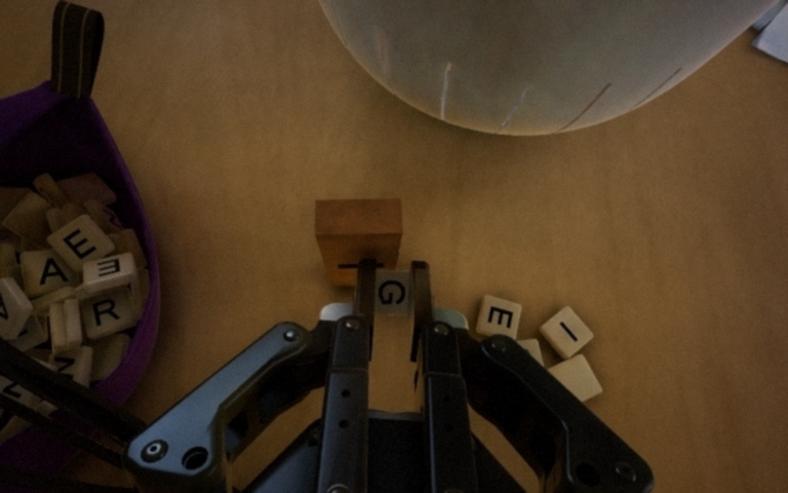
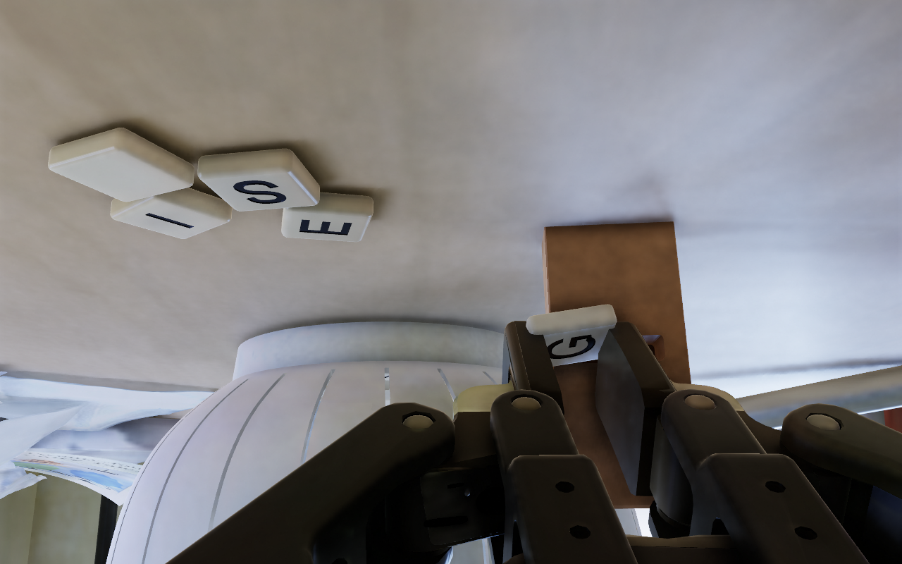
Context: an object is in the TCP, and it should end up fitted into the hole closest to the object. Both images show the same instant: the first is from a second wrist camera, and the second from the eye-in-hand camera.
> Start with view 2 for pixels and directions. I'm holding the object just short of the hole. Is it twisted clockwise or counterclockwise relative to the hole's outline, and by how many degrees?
Counterclockwise, 9 degrees.
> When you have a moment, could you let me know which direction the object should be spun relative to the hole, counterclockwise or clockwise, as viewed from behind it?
Clockwise
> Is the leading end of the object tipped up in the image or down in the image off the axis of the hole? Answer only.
Down
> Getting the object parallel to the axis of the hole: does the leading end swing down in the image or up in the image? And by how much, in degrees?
15° up
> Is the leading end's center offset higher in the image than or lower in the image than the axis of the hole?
Lower
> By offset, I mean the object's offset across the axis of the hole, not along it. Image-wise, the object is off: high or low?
Low
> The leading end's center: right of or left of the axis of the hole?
Left
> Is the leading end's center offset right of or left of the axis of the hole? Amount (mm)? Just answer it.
14.0 mm left
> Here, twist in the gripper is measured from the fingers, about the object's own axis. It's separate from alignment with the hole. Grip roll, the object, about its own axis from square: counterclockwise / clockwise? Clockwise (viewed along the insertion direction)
Counterclockwise
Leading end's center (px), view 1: (393, 270)
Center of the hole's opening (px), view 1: (360, 266)
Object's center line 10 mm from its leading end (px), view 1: (392, 293)
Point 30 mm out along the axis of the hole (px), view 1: (362, 334)
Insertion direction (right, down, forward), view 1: [-0.04, -0.94, 0.35]
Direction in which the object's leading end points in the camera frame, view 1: [0.03, -0.99, 0.10]
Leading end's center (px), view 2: (562, 357)
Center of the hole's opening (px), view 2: (620, 349)
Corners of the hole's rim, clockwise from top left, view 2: (575, 337), (663, 334), (665, 360), (577, 363)
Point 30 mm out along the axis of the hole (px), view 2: (642, 319)
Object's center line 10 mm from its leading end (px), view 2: (567, 337)
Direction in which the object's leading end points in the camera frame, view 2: [0.01, 0.52, 0.85]
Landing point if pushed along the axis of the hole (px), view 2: (561, 359)
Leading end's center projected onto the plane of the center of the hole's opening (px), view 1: (392, 263)
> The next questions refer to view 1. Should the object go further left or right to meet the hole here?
left
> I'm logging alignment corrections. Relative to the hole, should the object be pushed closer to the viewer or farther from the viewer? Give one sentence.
It should be pushed farther from the viewer.
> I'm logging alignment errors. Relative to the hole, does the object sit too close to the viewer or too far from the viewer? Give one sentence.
It sits too close to the viewer.
